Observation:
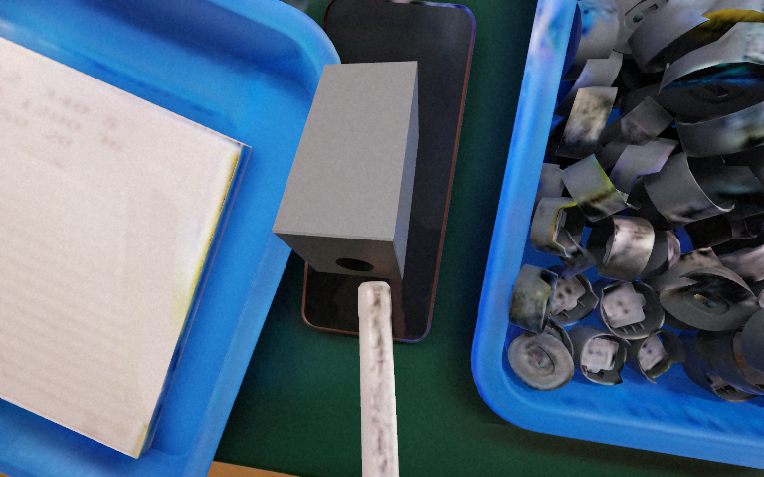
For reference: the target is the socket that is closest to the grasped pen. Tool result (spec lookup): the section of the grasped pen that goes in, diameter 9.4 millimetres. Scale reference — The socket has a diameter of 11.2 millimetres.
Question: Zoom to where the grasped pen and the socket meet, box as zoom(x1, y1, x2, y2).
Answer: zoom(290, 230, 490, 430)
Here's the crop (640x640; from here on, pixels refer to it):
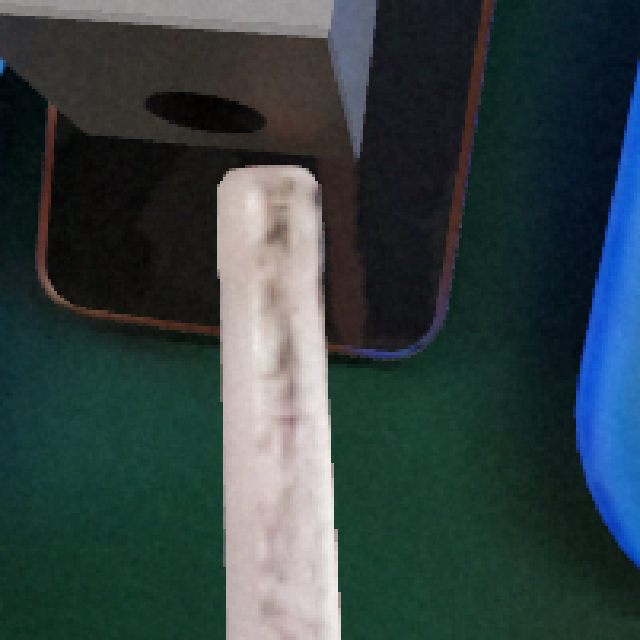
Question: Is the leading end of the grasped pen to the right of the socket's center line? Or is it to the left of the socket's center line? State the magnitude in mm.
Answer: 6 mm right
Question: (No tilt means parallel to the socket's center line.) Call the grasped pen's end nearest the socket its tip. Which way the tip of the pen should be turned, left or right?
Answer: It should be turned to the right.
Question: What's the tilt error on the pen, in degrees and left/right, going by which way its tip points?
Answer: 11° left
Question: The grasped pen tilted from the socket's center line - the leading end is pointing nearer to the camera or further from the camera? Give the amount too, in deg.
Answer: 6° nearer
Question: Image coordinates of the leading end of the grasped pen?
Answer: (267, 170)
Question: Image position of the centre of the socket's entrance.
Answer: (205, 113)
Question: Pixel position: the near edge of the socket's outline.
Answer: (206, 94)
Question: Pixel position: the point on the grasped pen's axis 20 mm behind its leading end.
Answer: (274, 414)
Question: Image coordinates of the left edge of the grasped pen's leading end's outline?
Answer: (215, 171)
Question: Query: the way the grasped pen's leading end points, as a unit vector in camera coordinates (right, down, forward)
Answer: [-0.04, -0.96, 0.27]
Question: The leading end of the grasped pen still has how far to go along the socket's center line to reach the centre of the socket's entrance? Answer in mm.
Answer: 4 mm
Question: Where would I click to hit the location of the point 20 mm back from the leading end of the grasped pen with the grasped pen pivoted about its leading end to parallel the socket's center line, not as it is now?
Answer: (230, 414)
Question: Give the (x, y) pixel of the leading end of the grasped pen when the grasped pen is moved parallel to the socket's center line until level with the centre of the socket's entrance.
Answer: (273, 128)
